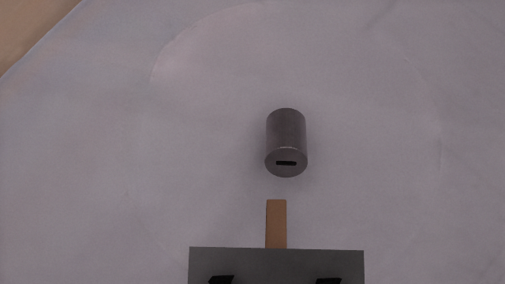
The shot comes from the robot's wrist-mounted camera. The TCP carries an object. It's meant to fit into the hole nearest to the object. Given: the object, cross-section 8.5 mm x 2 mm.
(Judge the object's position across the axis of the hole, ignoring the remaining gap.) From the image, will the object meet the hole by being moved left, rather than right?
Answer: No
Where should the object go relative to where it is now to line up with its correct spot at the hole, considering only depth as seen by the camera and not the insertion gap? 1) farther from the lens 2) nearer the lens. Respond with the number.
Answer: 2
